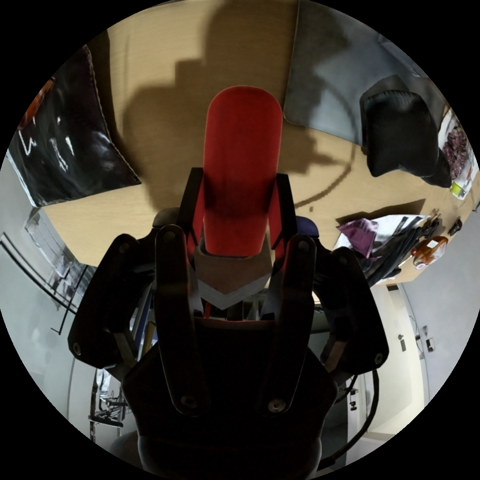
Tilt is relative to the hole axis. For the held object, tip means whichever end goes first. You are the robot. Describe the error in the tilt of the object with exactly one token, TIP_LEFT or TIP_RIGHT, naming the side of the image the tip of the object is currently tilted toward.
TIP_RIGHT

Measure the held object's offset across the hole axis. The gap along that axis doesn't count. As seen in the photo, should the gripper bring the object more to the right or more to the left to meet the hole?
It should bring it more to the left.

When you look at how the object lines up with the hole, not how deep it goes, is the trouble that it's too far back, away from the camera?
No

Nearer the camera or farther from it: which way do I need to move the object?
Farther from it.
